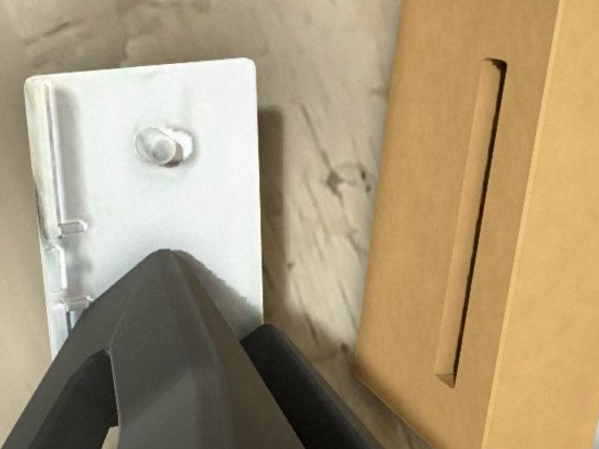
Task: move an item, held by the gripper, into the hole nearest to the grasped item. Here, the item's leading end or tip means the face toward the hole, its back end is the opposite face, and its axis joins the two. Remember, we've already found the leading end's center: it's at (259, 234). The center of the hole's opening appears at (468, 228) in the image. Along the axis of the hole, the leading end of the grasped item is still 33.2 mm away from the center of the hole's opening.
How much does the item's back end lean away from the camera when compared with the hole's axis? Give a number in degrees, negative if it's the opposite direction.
-1
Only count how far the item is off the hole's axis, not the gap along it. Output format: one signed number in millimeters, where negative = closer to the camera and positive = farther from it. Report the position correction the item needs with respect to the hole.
4
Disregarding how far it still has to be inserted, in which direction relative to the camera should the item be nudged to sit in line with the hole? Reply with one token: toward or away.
away
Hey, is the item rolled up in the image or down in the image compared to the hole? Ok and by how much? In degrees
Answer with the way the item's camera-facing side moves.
Up, 1 degree
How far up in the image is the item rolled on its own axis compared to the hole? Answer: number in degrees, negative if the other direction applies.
1
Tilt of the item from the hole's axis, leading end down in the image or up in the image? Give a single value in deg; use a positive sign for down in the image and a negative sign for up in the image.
-8
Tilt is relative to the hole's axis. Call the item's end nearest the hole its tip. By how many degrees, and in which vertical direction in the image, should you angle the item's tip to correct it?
8° down
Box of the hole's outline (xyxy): [433, 56, 508, 391]
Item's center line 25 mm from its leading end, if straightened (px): (56, 236)
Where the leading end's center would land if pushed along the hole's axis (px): (487, 231)
